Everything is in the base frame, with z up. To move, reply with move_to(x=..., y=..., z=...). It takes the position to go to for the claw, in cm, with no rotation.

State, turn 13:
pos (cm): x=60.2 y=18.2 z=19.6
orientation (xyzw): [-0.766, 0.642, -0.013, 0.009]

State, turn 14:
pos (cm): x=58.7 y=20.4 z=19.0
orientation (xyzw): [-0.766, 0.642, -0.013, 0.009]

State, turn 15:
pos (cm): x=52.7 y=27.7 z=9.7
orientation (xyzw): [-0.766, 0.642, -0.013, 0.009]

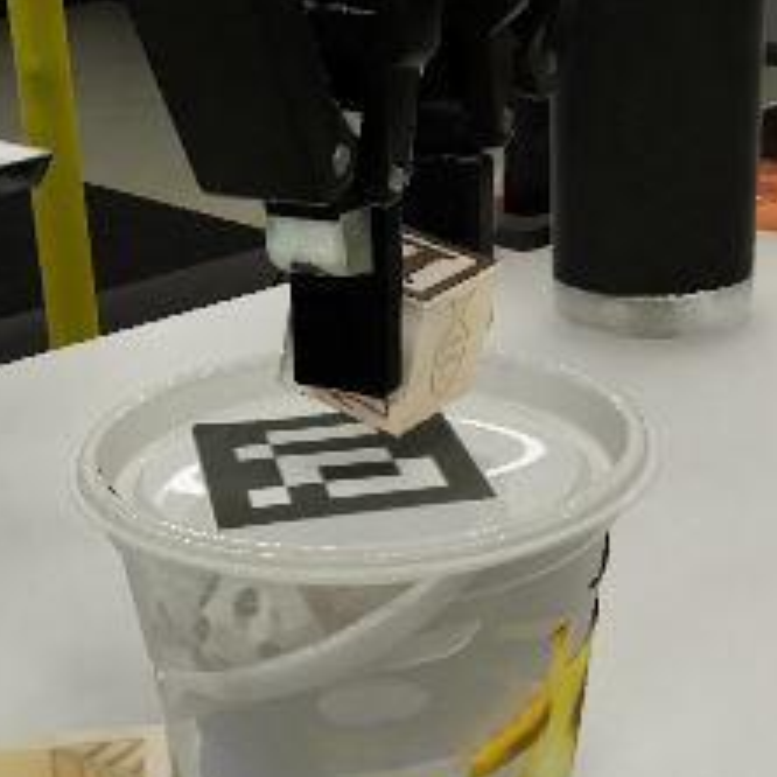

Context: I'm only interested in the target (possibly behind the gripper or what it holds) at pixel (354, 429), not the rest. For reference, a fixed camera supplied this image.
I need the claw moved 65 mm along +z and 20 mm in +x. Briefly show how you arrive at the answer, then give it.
Now at x=52.7 y=27.7 z=9.7
Move by x=2.0 y=0.0 z=6.5
x: 52.7 + 2.0 = 54.7
y: 27.7 + 0.0 = 27.7
z: 9.7 + 6.5 = 16.2
Answer: move_to(x=54.7, y=27.7, z=16.2)
